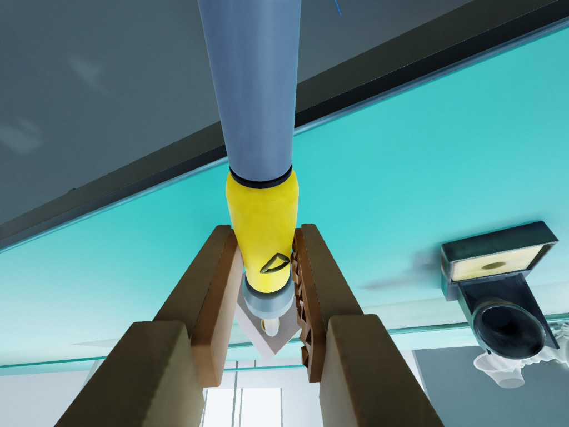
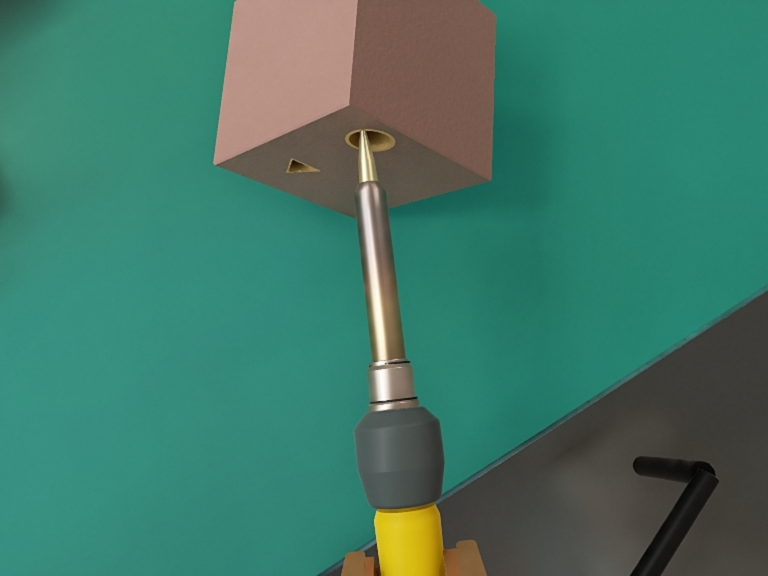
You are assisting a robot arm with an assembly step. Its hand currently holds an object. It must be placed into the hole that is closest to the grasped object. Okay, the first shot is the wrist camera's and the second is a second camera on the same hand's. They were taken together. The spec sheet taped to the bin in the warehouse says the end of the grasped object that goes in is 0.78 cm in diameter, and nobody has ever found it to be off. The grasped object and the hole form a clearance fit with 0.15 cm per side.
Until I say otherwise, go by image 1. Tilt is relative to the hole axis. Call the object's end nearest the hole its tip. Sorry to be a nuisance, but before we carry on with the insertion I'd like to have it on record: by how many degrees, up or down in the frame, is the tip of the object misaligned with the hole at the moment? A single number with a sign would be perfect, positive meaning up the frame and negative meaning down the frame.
-4°
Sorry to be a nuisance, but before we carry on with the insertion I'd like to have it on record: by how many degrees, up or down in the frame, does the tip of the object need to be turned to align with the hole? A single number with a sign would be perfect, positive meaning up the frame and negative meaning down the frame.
+4°
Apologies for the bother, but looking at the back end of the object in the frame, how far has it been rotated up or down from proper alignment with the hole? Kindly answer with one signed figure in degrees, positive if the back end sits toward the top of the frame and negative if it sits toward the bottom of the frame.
+4°
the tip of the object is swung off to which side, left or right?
right
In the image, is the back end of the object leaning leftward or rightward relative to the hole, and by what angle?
Leftward, 10°
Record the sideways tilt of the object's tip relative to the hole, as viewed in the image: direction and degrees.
Right, 10°
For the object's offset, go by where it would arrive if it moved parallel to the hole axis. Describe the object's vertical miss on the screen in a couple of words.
Too far down
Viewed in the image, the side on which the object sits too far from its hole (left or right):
Right
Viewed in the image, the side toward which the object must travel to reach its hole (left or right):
Left
